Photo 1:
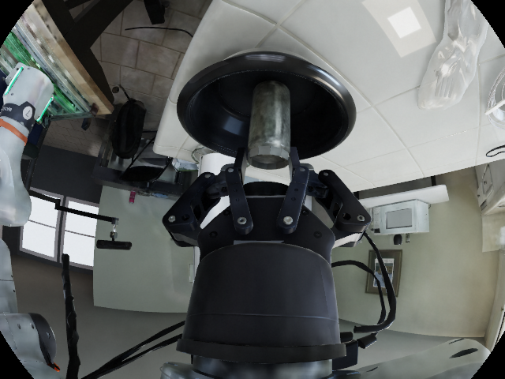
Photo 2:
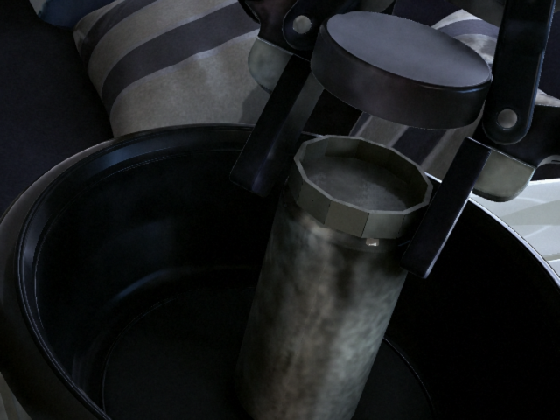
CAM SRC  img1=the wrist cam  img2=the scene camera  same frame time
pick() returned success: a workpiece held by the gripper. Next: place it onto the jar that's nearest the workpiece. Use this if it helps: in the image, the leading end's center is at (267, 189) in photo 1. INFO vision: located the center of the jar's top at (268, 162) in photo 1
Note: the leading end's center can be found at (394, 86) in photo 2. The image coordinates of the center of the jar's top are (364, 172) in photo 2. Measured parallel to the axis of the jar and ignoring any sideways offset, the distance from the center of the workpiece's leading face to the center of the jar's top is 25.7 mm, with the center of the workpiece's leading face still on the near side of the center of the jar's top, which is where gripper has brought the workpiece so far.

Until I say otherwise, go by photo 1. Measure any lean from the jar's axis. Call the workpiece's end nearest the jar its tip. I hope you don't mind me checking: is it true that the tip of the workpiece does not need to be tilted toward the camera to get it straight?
No
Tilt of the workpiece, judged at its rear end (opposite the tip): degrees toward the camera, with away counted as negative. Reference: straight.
2°
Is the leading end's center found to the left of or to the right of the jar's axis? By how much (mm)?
0 mm
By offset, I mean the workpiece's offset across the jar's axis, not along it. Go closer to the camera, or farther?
Farther.
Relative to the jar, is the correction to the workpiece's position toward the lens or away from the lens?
Away from the lens
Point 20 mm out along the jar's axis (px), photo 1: (267, 183)
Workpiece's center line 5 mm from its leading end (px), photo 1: (266, 194)
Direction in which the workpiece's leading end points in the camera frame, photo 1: [0.07, -0.96, 0.28]
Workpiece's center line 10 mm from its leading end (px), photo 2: (406, 50)
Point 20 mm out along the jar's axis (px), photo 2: (385, 107)
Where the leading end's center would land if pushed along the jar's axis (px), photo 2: (367, 170)
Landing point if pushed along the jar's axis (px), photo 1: (268, 162)
